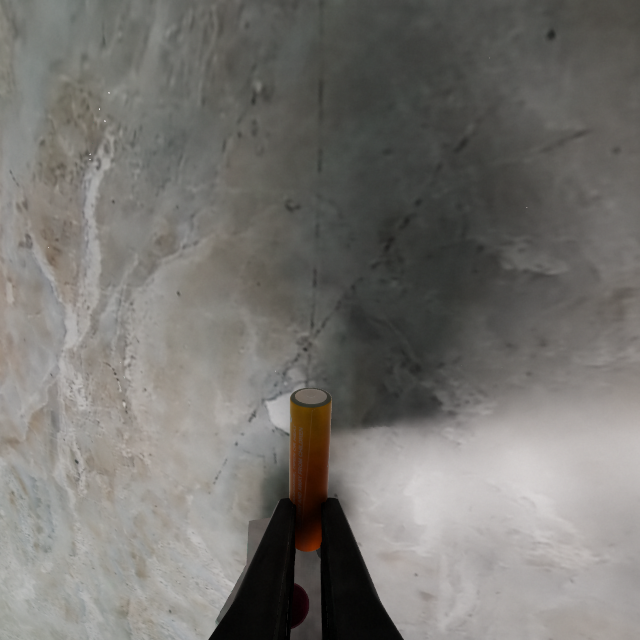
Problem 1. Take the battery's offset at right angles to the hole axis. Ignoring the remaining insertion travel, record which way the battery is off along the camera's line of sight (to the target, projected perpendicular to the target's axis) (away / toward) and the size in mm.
Away, 3.3 mm
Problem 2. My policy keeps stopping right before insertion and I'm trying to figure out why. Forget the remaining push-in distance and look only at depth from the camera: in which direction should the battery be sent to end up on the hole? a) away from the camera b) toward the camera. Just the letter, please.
b
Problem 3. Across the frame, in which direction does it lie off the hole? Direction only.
right
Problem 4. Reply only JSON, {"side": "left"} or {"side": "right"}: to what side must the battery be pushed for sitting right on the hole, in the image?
{"side": "left"}
